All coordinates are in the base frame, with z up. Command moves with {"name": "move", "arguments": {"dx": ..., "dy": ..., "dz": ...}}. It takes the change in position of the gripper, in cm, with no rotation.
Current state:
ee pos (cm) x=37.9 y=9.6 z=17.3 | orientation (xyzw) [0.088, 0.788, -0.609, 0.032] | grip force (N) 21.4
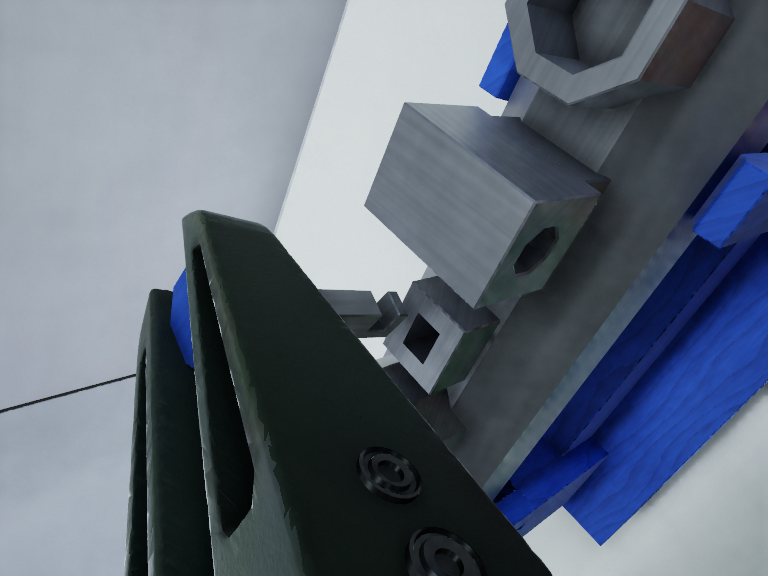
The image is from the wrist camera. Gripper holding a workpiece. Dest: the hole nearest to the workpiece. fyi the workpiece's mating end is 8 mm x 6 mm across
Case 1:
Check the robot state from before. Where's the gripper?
x=37.9 y=9.6 z=17.3
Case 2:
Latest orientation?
[0.088, 0.788, -0.609, 0.032]
